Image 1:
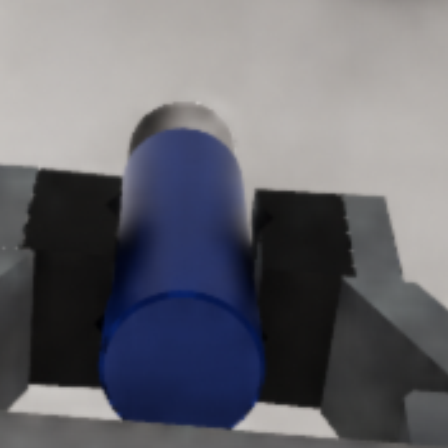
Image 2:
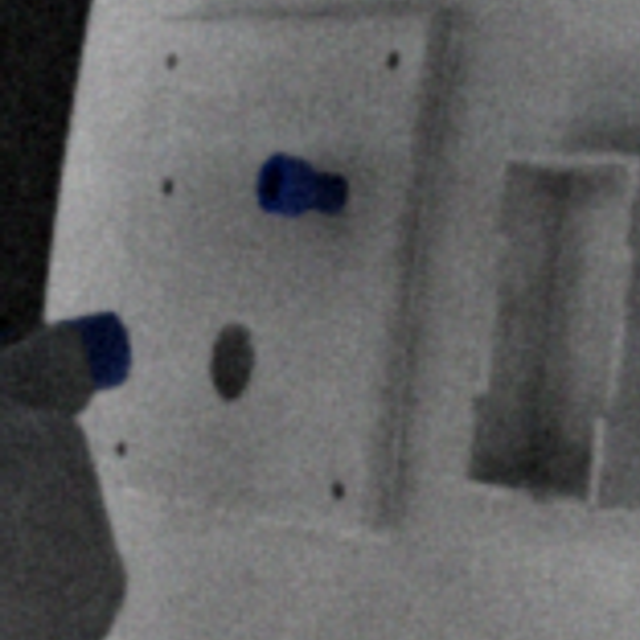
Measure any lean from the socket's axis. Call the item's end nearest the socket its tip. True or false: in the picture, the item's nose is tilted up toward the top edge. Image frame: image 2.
True
